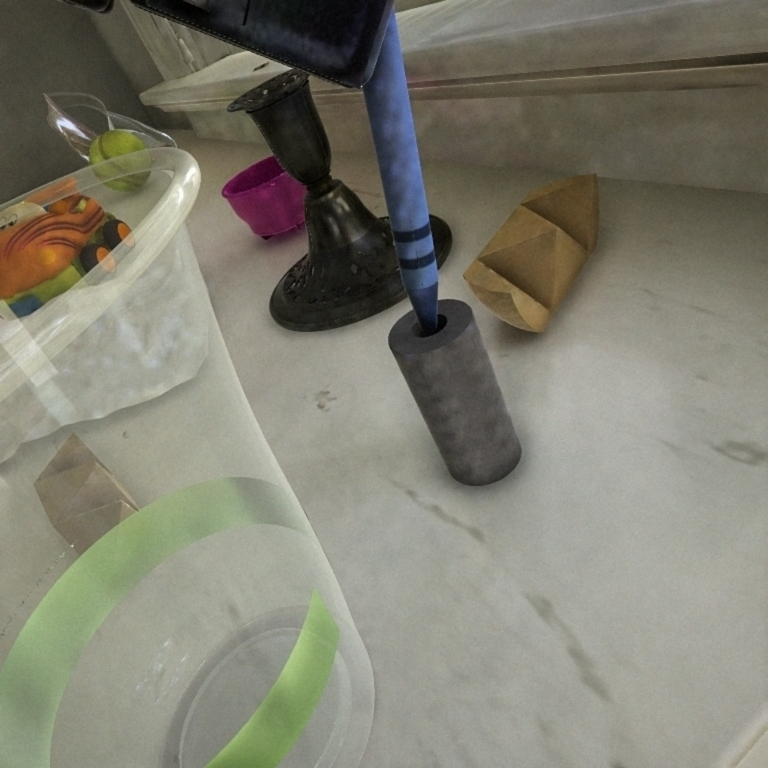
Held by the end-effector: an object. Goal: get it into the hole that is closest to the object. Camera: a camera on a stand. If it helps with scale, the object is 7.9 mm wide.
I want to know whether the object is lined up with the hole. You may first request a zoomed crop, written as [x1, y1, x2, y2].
[290, 230, 520, 460]
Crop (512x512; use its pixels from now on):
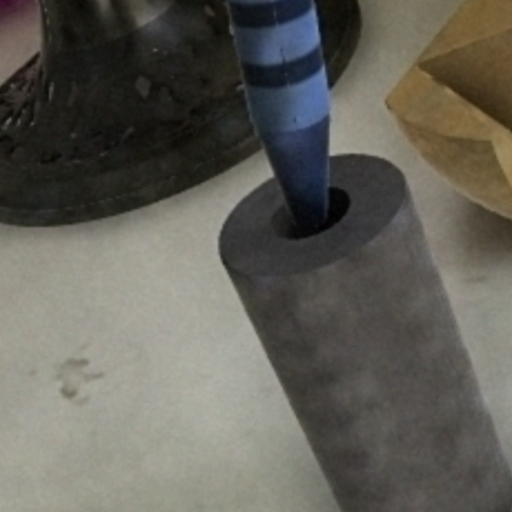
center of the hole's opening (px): (310, 212)
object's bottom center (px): (310, 221)
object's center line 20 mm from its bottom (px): (277, 40)
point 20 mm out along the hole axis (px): (243, 51)
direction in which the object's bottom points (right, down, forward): [0.20, 0.79, 0.58]
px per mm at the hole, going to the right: 9.5
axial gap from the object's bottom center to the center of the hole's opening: 2.3 mm
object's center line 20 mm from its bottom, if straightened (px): (240, 53)
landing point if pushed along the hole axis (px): (317, 238)
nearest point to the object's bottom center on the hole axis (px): (303, 195)
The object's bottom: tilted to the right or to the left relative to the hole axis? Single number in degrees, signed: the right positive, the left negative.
-10
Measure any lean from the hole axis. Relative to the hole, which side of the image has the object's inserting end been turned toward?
Left
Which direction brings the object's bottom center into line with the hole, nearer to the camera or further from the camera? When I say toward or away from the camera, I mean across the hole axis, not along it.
further
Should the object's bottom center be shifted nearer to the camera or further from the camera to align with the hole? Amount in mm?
further, 5.3 mm
